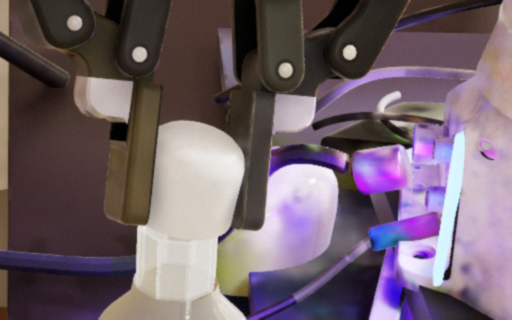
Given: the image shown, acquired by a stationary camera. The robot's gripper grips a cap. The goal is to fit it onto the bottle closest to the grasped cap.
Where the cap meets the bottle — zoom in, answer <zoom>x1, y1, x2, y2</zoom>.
<zoom>100, 80, 280, 260</zoom>
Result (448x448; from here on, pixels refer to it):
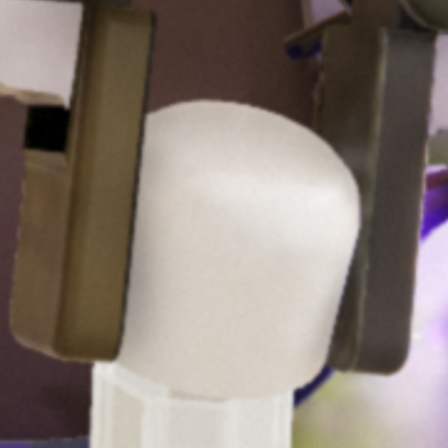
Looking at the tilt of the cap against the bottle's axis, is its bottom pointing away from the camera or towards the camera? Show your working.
If it were straight, the cap would be seen about 62° from end-on
It's seen about 60° from end-on
Its top leans 62 - 60 = 2° towards the camera, so its bottom points away from the camera
So: Away
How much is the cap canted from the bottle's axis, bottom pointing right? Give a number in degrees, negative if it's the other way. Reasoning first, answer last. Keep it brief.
Bottom at (199, 328)
20 mm back along its center line: (239, 173)
If it were straight, that would be at (204, 164)
The difference has a component of 34.8 px right
At about 9.26 px/mm, that's 34.8 / 9.26 = 3.8 mm
Its top leans asin(3.8 / 20) = 11° that way, so its bottom points left
So: -11
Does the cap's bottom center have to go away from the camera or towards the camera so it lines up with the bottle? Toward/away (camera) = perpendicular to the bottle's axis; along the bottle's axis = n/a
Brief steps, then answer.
Bottom at (199, 328), bottle at (194, 359)
Gap along the axis ≈ 4.8 mm
Pushed straight on, it lands at (197, 367)
Its miss has a component of 8.0 px towards the camera
Scale that way ≈ 4.26 px/mm
Offset = 8.0 / 4.26 = 1.9 mm
So: Away
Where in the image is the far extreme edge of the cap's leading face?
(202, 263)
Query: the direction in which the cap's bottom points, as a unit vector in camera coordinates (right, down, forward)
[-0.24, 0.85, 0.47]
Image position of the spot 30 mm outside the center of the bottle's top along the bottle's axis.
(203, 114)
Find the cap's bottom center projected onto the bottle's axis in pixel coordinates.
(196, 320)
